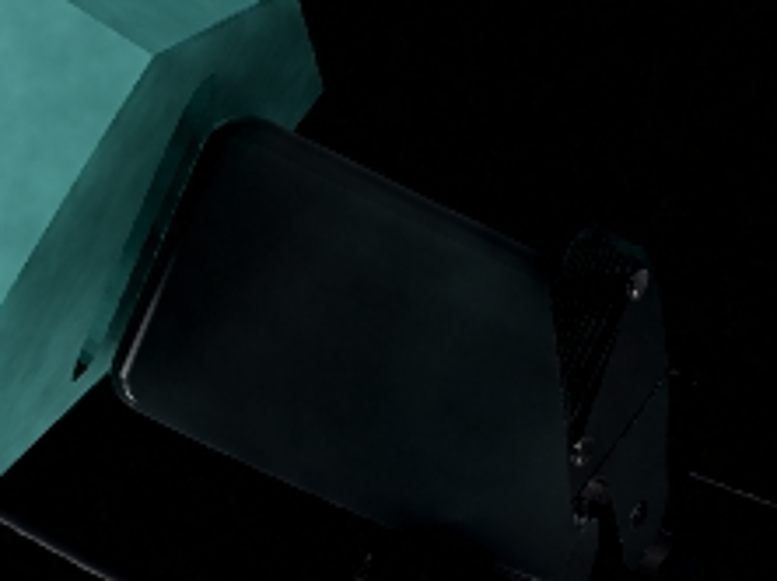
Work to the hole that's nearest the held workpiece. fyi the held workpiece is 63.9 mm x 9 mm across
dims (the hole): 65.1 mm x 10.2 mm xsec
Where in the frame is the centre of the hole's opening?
[136, 240]

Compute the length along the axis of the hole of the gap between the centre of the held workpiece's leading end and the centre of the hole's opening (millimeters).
2.5 mm

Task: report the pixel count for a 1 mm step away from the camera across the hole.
1.4

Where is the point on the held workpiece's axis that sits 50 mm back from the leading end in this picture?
[418, 382]

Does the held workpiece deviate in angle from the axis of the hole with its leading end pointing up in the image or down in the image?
Down

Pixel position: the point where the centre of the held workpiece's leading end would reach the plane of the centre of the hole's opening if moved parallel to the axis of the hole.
[143, 248]

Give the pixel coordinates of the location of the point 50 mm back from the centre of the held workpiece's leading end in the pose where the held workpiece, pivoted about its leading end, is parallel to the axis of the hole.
[406, 413]

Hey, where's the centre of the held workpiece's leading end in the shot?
[155, 256]

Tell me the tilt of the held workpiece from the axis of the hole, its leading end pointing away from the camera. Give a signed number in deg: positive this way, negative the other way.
-7

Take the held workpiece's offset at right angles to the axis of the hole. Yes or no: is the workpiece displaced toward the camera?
No

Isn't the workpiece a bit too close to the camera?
No

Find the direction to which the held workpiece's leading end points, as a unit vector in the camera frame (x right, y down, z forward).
[-0.89, -0.44, -0.09]
